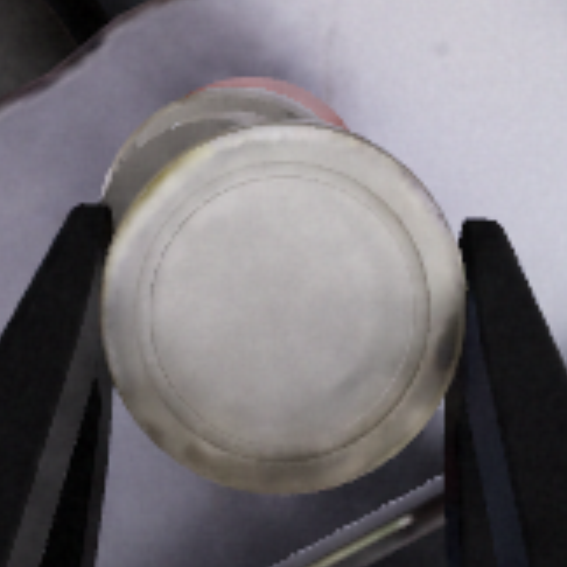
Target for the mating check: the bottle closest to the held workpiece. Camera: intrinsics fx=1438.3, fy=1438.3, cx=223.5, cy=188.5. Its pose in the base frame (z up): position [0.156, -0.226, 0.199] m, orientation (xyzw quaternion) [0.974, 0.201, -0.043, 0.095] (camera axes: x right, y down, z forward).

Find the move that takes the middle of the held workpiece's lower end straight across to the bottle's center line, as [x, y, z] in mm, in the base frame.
[-7.3, 0.4, 0.0]

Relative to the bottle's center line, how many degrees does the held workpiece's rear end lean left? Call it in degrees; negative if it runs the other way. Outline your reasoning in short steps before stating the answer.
Leading end at (282, 292)
10 mm back along its center line: (280, 312)
If it were straight, that would be at (273, 319)
The difference has a component of 7.5 px right
At about 11.67 px/mm, that's 7.5 / 11.67 = 0.6 mm
Its rear end leans asin(0.6 / 10) = 3° that way, so its leading end points left
Answer: -3

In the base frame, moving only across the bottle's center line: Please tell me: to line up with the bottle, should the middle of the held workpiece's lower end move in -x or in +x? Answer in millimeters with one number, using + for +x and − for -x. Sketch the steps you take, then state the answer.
Move right ≈ -6.6 mm, along [0.92, 0.39, 0.00]
Move down in the image ≈ -3.2 mm, along [0.39, -0.92, 0.00]
x: -6.6 × 0.92 + -3.2 × 0.39 = -7.3 mm
Answer: -7.3

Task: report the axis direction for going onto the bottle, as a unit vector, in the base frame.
[0.00, 0.00, -1.00]

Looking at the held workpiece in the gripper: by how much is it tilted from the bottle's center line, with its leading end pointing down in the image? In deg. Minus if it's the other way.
4

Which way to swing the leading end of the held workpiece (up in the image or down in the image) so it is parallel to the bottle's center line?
Up

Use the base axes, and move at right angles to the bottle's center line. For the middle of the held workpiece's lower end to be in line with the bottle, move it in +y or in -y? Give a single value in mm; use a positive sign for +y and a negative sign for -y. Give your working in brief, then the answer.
Move right ≈ -6.6 mm, along [0.92, 0.39, 0.00]
Move down in the image ≈ -3.2 mm, along [0.39, -0.92, 0.00]
y: -6.6 × 0.39 + -3.2 × -0.92 = 0.4 mm
Answer: 0.4

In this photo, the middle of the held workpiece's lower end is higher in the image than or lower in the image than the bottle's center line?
Lower

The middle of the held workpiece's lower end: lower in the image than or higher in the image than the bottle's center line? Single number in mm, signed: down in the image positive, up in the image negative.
3.2

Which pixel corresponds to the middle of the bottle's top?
(217, 247)

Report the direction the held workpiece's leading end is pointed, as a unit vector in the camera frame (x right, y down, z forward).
[0.06, -0.10, 0.99]

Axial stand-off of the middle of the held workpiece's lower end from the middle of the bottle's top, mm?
Hard to tell from nearly end-on: roughly 0 to 7 mm. A look from the side would help.

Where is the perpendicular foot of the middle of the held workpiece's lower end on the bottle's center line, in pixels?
(212, 256)

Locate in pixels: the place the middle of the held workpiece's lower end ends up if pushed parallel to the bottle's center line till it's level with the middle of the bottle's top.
(286, 282)
